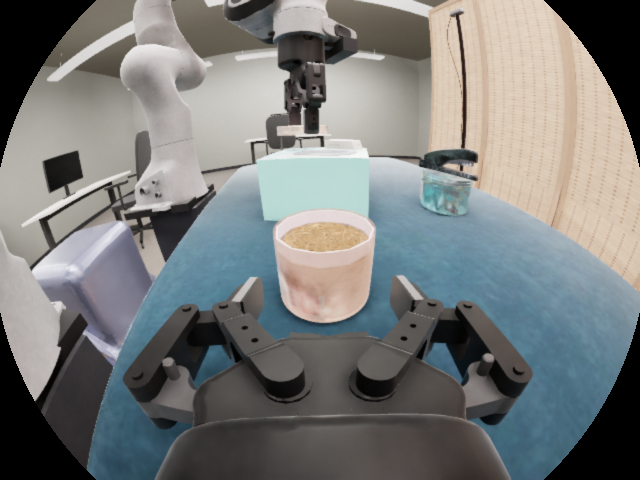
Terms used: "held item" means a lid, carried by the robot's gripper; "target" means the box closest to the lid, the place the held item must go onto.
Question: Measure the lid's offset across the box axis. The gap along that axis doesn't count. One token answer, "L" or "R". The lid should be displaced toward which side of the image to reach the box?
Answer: R
